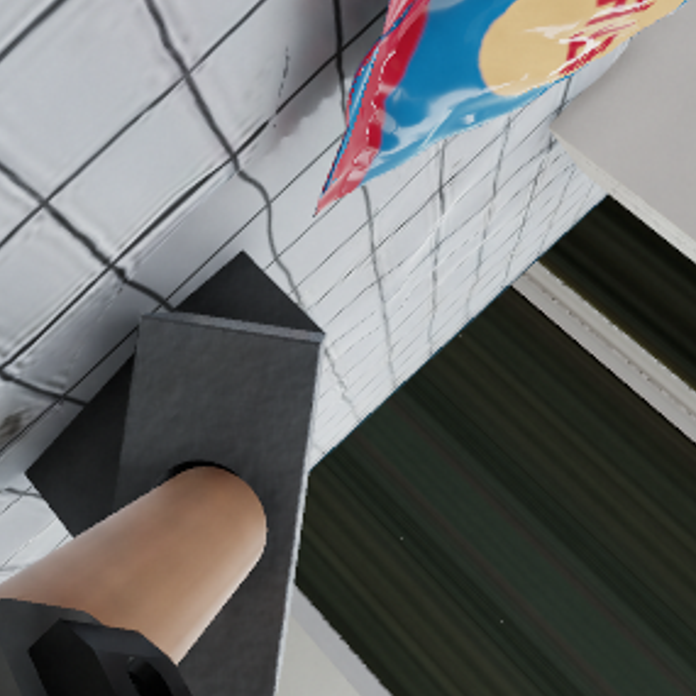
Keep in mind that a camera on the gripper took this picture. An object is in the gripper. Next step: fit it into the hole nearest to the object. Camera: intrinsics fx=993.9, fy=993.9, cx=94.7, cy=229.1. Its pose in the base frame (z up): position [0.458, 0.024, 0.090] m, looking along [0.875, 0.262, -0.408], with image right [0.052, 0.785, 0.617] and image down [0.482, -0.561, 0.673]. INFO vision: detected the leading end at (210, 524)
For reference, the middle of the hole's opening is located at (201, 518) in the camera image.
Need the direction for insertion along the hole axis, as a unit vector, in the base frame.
[0.89, 0.41, -0.20]
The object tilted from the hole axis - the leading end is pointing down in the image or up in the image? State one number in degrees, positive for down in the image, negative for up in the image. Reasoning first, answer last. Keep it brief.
Leading end at (210, 524)
50 mm back along its center line: (146, 581)
If it were straight, that would be at (172, 584)
The difference has a component of 1.0 px up in the image
At about 5.6 px/mm, that's 1.0 / 5.6 = 0.2 mm
Its rear end leans asin(0.2 / 50) = 0° that way
Final answer: 0
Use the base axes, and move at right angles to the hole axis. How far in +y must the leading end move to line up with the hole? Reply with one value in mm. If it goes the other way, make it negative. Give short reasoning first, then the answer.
Move right ≈ -2.7 mm, along [-0.17, 0.71, 0.69]
Move down in the image ≈ -0.1 mm, along [0.42, -0.58, 0.70]
y: -2.7 × 0.71 + -0.1 × -0.58 = -1.9 mm
Final answer: -1.9
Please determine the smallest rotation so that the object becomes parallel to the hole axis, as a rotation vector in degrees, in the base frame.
[-2, 3, -4]
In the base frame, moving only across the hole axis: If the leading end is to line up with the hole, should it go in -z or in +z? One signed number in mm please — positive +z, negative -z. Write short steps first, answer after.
Move right ≈ -2.7 mm, along [-0.17, 0.71, 0.69]
Move down in the image ≈ -0.1 mm, along [0.42, -0.58, 0.70]
z: -2.7 × 0.69 + -0.1 × 0.7 = -1.9 mm
Final answer: -1.9
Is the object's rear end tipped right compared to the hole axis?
no
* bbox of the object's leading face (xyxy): [155, 466, 267, 582]
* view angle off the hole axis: 15°
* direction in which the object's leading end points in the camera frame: [0.34, 0.07, 0.94]
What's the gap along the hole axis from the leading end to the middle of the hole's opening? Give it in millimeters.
Can't tell exactly when looking along the axis: probably 0 to 22 mm. A side view would help.
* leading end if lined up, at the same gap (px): (198, 523)
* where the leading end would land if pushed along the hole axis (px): (213, 519)
